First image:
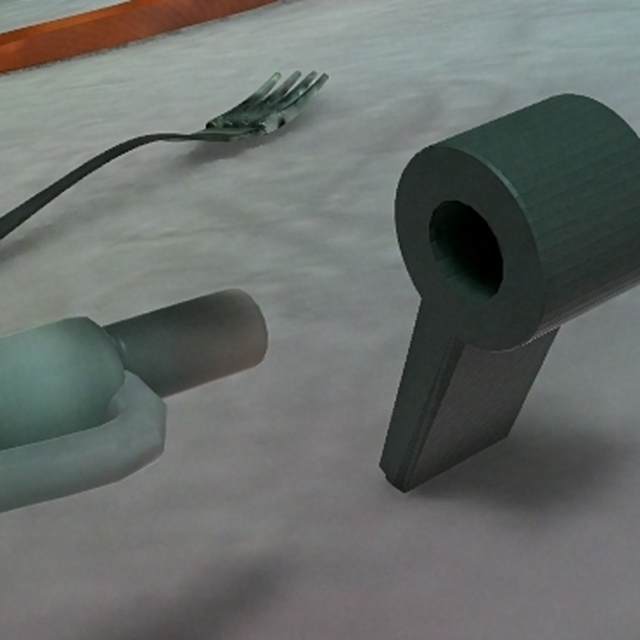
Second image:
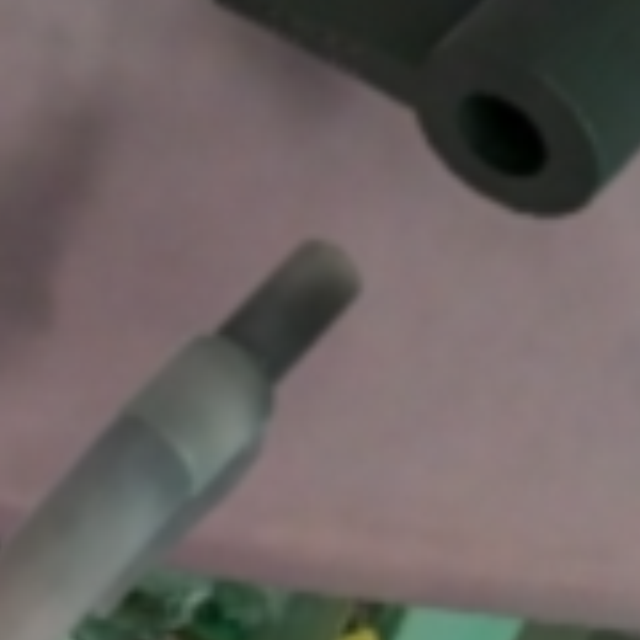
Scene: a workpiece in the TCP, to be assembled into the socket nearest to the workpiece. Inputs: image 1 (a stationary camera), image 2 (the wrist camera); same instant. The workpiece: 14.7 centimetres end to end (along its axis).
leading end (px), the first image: (250, 324)
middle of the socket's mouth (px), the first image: (465, 250)
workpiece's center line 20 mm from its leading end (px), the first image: (114, 372)
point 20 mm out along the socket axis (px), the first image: (352, 302)
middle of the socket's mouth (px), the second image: (500, 135)
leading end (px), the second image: (332, 263)
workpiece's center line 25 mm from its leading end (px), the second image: (216, 395)
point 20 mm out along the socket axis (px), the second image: (407, 230)
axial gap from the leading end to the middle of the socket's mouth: 33 mm
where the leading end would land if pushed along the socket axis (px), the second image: (489, 105)
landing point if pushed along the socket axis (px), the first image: (439, 240)

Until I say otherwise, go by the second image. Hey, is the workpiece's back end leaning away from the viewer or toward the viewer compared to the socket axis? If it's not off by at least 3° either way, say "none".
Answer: toward

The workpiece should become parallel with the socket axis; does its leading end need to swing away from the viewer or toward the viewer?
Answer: toward

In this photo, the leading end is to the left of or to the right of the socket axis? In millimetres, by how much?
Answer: 4 mm left

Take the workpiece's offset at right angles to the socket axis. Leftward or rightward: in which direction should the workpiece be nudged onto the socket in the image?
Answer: Rightward

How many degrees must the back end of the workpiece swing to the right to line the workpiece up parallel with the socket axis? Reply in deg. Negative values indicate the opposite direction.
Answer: -3

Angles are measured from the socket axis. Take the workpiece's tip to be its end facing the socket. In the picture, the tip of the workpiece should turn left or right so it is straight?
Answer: right

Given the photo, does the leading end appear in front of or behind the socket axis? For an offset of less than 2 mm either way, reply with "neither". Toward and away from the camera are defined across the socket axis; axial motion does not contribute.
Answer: in front

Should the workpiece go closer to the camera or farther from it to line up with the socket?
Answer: Farther

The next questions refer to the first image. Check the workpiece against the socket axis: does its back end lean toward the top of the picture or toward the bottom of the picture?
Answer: up

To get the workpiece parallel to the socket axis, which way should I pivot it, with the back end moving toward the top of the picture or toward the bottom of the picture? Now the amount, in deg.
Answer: 4° down
